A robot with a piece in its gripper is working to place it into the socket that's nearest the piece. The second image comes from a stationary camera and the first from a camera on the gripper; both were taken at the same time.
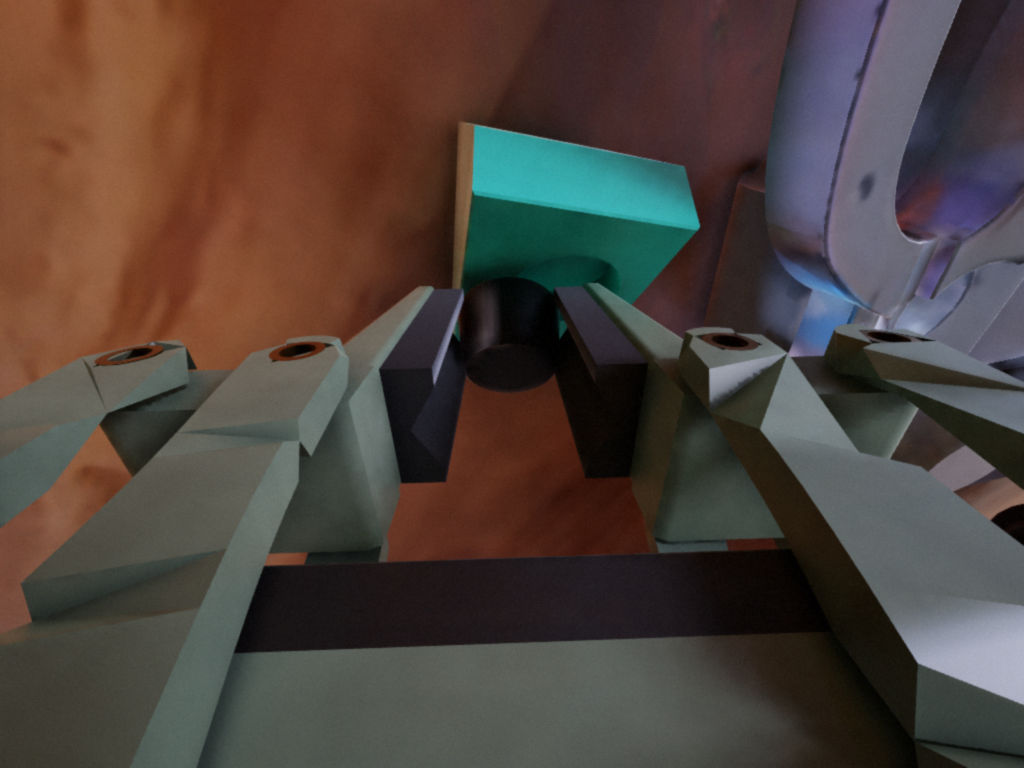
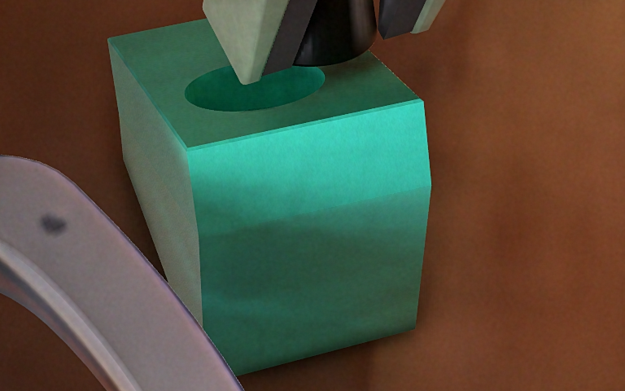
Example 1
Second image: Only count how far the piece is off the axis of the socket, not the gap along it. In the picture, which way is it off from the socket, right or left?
right
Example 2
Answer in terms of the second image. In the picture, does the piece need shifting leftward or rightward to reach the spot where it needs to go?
It needs shifting leftward.
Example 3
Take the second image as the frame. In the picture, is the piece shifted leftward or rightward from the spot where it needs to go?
It's shifted rightward.
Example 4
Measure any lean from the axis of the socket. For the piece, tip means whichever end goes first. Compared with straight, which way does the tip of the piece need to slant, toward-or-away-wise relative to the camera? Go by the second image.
Toward the camera
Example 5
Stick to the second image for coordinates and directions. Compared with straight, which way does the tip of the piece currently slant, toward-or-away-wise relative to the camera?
Away from the camera
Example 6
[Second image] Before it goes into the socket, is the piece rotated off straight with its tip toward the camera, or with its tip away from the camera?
It's rotated with its tip away from the camera.
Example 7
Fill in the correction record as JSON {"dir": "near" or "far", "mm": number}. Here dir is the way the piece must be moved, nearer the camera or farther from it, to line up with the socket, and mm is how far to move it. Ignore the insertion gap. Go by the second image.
{"dir": "near", "mm": 7}
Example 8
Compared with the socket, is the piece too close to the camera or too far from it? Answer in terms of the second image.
Too far
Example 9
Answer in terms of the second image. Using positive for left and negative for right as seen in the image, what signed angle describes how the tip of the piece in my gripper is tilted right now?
3.3°
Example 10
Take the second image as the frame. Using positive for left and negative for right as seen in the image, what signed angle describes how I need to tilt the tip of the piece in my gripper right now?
-3.3°
